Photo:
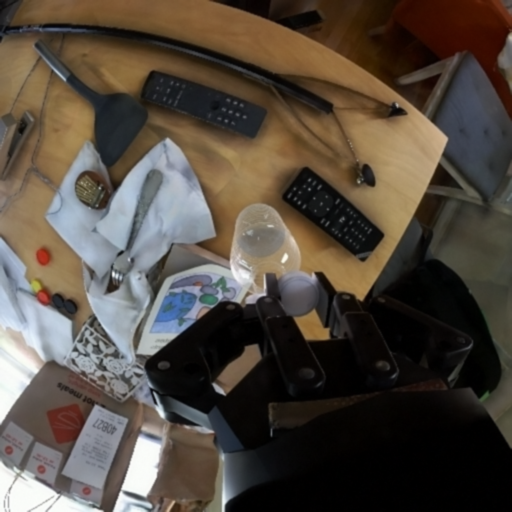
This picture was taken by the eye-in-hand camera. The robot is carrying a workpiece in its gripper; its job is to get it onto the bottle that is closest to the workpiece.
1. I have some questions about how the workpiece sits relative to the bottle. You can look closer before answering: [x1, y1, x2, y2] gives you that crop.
[210, 220, 340, 350]
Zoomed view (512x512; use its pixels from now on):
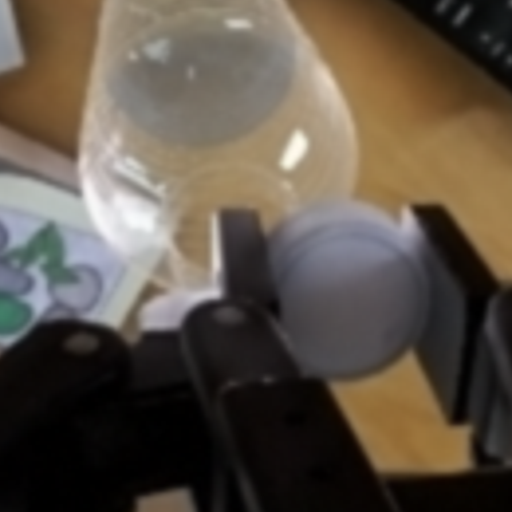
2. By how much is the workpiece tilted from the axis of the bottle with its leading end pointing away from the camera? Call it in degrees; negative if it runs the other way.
7.6
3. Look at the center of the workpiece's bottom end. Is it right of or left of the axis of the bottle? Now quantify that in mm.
Right, 15.1 mm
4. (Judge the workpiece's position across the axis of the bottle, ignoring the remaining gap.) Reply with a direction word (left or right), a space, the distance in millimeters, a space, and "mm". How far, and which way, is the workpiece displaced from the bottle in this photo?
right 15.1 mm
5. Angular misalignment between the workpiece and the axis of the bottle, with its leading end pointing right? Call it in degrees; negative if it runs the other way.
-2.0
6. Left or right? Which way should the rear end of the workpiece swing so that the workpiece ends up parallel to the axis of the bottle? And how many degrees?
Left, 2.0 degrees
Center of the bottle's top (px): [230, 230]
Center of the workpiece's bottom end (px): [333, 281]
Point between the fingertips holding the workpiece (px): [325, 255]
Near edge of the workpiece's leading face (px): [312, 202]
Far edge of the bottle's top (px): [248, 293]
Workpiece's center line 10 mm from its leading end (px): [344, 303]
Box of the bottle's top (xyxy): [157, 162, 302, 295]
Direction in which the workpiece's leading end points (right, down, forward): [-0.03, -0.20, 0.98]
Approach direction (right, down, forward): [-0.03, -0.33, 0.94]
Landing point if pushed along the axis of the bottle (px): [309, 214]
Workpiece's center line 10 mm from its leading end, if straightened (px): [344, 311]
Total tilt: 7.9 degrees
